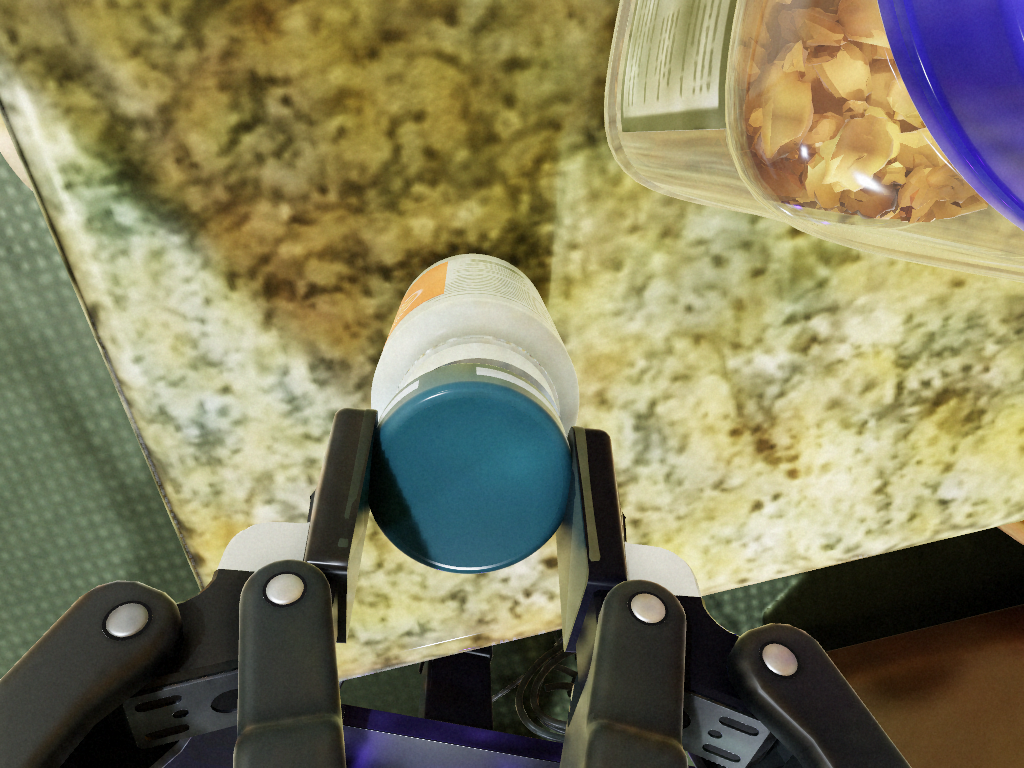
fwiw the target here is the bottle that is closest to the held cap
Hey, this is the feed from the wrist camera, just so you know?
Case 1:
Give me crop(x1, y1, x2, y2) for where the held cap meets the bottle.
crop(290, 280, 660, 650)
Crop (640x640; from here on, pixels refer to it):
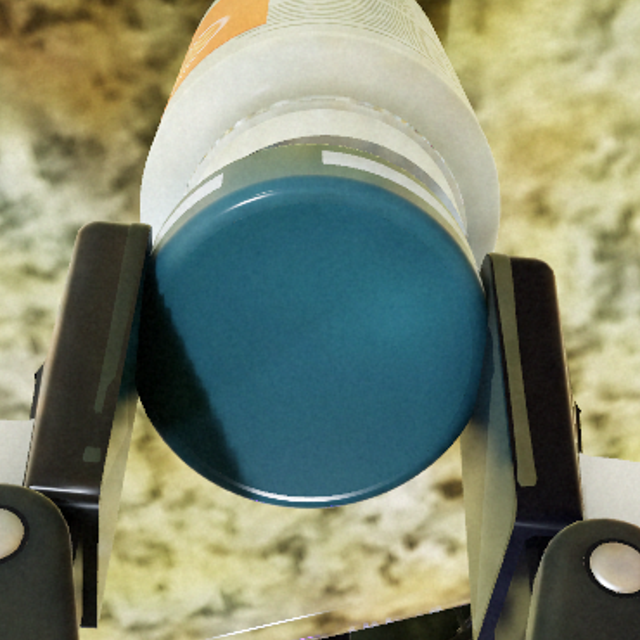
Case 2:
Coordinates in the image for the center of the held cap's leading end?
[311, 303]
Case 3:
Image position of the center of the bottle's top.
[324, 278]
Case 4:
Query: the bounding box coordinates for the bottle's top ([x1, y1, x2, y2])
[173, 135, 472, 411]
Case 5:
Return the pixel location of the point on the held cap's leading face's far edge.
[316, 452]
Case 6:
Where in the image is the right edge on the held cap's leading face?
[478, 296]
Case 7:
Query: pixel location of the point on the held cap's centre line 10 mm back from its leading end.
[312, 339]
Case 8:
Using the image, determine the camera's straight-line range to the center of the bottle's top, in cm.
16.2 cm
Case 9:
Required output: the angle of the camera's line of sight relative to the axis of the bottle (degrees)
22.1
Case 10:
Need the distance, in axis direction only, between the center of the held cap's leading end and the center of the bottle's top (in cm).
0.87
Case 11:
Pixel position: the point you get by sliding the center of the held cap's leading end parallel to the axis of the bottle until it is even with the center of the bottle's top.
[310, 274]
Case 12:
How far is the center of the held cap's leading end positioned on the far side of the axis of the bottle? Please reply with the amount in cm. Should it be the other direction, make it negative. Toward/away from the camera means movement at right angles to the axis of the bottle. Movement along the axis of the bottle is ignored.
-0.05
